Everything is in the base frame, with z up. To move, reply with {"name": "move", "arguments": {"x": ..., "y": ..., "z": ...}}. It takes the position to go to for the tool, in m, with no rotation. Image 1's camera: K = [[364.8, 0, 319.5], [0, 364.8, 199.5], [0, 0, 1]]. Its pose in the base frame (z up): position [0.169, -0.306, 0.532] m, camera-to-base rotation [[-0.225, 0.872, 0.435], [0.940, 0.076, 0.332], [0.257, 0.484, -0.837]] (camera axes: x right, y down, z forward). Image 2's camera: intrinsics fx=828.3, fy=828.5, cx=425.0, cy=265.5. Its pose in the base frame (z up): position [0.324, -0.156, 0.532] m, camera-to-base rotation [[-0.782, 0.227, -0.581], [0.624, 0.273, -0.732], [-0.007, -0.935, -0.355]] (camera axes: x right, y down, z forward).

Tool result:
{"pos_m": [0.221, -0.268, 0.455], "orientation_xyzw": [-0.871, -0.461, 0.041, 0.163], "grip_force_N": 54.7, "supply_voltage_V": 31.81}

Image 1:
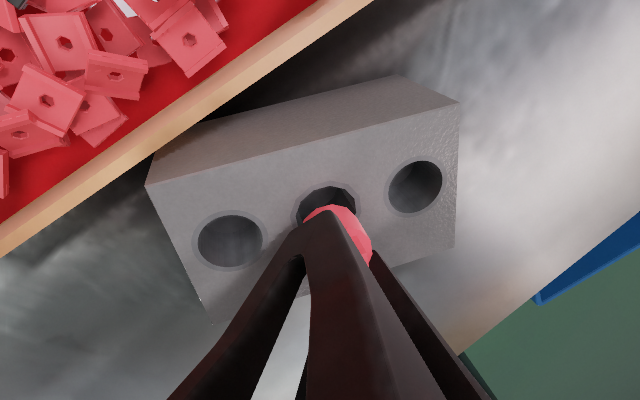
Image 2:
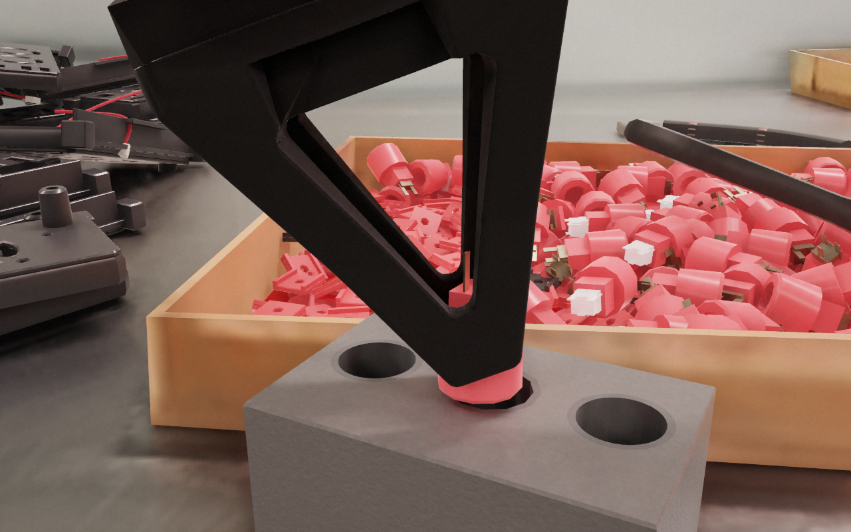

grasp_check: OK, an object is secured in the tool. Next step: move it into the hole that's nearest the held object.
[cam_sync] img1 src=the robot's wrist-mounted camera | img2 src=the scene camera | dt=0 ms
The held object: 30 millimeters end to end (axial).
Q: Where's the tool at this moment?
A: [0.221, -0.268, 0.455]
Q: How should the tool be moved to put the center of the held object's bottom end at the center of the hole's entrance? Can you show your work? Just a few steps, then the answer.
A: Now at [0.221, -0.268, 0.455]
Move by [-0.004, -0.001, -0.002]
x: 0.221 - 0.004 = 0.217
y: -0.268 - 0.001 = -0.269
z: 0.455 - 0.002 = 0.453
=> {"name": "move", "arguments": {"x": 0.217, "y": -0.269, "z": 0.453}}
